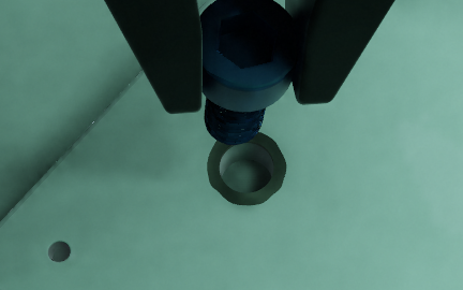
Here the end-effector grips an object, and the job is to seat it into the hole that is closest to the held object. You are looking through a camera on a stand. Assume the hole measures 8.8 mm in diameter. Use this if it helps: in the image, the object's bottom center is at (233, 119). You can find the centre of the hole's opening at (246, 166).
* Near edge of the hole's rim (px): (247, 193)
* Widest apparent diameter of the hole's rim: 55 px
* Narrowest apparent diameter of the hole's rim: 52 px
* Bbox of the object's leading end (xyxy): [204, 92, 261, 146]
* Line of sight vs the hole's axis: 17.5°
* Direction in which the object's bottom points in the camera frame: [-0.18, 0.30, 0.93]
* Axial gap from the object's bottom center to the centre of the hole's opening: 28.4 mm
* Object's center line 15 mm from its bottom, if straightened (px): (231, 78)
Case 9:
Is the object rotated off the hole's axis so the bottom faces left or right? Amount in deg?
4.2° left
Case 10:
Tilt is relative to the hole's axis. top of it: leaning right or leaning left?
right
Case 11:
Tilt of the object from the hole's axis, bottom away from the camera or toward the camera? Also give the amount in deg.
0.9° away
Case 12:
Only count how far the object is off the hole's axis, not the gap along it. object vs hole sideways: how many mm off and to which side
1.8 mm, left
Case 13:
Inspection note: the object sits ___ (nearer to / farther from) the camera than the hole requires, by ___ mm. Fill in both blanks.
Nearer to, 2.0 mm
